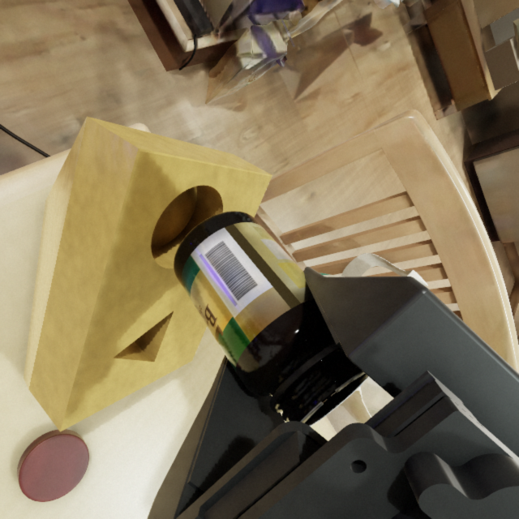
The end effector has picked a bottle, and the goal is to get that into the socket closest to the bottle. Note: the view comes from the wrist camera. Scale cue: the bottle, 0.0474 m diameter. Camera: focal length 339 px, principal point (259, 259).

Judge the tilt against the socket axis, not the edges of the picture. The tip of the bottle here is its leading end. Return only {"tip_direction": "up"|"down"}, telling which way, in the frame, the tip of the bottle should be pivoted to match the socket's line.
{"tip_direction": "down"}
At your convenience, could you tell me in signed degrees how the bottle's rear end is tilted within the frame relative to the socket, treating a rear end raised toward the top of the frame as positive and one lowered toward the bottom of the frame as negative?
-13.9°
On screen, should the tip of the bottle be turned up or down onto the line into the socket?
down
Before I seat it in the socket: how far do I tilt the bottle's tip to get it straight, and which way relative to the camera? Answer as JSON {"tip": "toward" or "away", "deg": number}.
{"tip": "toward", "deg": 8.3}
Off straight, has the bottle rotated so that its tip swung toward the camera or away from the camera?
Away from the camera
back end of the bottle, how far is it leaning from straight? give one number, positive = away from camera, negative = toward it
-8.3°
